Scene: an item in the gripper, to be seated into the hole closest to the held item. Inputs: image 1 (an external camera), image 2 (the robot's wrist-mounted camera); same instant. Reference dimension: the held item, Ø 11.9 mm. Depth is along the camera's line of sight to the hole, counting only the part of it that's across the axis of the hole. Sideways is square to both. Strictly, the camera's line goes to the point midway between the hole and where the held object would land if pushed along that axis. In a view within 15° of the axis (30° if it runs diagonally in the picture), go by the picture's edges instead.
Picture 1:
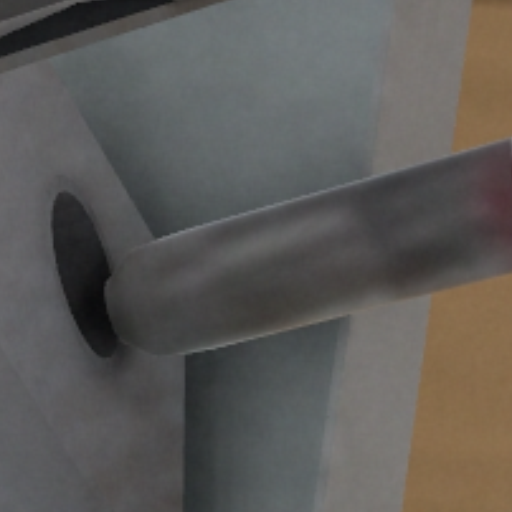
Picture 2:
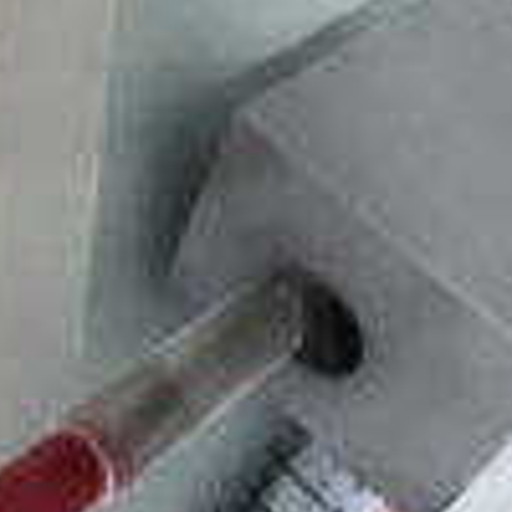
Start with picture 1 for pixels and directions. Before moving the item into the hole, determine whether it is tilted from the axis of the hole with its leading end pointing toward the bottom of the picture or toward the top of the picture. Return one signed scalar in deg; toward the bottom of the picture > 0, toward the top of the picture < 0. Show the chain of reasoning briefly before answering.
Leading end at [111, 313]
30 mm back along its center line: [419, 230]
If it were straight, that would be at [418, 229]
The difference has a component of 1.2 px toward the bottom of the picture
At about 11.08 px/mm, that's 1.2 / 11.08 = 0.1 mm
Its rear end leans asin(0.1 / 30) = 0° that way
So: 0
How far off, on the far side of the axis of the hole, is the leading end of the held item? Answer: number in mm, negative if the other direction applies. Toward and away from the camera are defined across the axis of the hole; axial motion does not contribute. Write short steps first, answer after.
Picture 1: leading end at [111, 313], hole at [85, 274]
Picture 2: leading end at [289, 304], hole at [314, 328]
Let g be the gap along the axis, d the offset away from picture 1's camera, and s the offset downward in picture 1
s ≈ 4.0 mm
In picture 1 it looks 1.4 mm out along the axis: 0.96 g + 0.29 d = 1.4
In picture 2 it looks -4.7 mm across the axis (down is positive): -0.53 d - 0.85 s = -4.7
Solving: g = 0.7 mm, d = 2.5 mm
So: 2.5
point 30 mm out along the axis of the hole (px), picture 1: [393, 189]
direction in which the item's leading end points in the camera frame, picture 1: [-0.94, 0.26, 0.23]
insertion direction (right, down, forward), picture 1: [-0.94, 0.26, 0.23]
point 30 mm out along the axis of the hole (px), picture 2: [171, 443]
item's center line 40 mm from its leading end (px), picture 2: [87, 458]
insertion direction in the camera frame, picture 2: [0.73, -0.43, 0.53]
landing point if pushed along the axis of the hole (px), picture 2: [292, 301]
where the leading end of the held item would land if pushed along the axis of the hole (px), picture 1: [104, 314]
